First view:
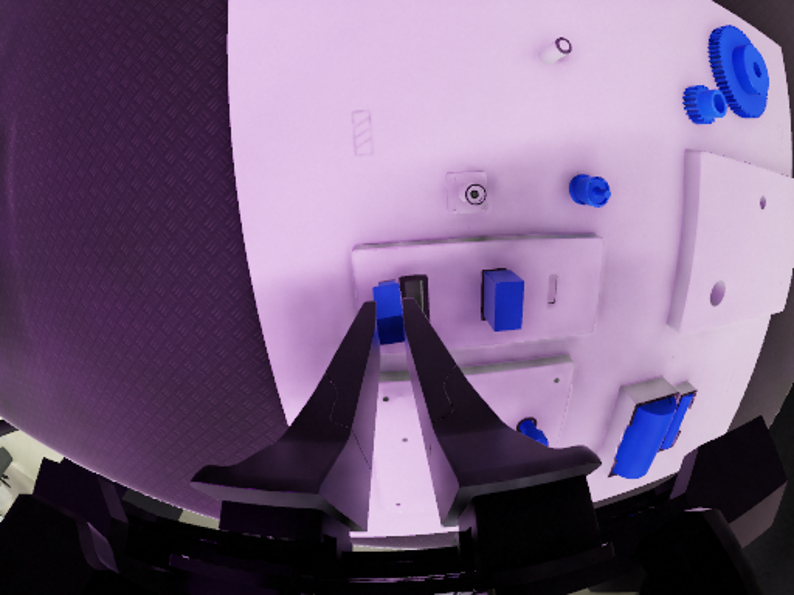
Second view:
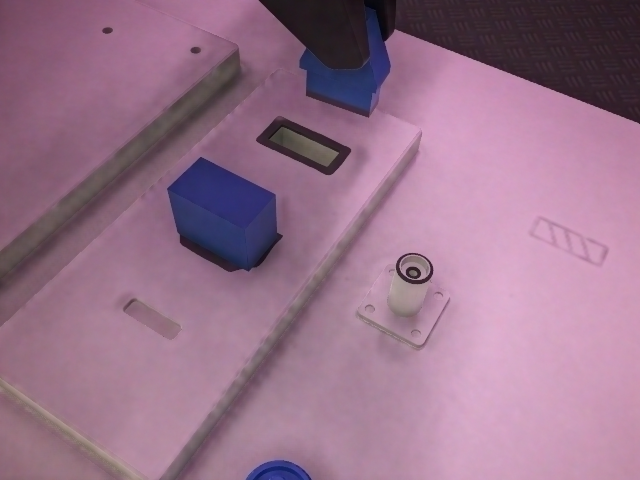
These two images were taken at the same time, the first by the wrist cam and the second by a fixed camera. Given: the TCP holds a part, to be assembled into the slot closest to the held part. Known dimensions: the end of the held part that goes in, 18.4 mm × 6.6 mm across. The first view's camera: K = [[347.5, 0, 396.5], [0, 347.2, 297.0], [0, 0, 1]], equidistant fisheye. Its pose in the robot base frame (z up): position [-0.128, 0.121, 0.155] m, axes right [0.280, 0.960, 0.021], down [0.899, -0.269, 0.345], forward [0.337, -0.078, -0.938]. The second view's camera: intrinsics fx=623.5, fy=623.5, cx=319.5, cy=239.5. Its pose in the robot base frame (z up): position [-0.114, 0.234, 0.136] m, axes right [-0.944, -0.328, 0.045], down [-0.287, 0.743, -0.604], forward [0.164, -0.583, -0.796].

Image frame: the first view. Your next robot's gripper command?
Twist the part 6 degrees clockwise, as seen from its tail end. Shift the part 0.0098 m to the right and 0.0056 m away from the viewer. Then guide it straight in.

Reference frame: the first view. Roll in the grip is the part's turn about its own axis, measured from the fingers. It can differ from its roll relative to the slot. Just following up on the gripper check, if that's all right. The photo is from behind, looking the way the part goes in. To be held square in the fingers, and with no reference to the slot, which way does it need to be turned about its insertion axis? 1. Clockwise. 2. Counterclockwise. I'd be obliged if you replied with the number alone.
1

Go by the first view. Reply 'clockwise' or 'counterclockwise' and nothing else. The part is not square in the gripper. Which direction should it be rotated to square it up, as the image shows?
clockwise

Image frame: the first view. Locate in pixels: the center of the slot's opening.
[414, 302]

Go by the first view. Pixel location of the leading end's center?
[390, 302]

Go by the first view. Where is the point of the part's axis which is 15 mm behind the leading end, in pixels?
[391, 317]

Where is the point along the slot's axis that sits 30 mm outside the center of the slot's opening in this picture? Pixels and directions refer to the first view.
[420, 332]

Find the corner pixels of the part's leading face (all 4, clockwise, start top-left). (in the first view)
[378, 281], [394, 278], [402, 321], [386, 324]

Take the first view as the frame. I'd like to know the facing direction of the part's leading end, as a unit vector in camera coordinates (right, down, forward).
[-0.02, -0.35, 0.94]

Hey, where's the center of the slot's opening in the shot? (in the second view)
[303, 144]

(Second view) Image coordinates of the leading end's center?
[341, 99]

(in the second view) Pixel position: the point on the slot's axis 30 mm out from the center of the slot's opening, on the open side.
[307, 53]

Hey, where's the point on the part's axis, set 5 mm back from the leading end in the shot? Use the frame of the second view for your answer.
[343, 84]

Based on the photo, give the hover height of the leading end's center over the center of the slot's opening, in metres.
0.0115

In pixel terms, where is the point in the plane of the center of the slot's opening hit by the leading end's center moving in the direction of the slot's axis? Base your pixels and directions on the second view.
[338, 131]

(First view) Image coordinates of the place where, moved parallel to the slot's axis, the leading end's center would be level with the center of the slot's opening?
[390, 292]
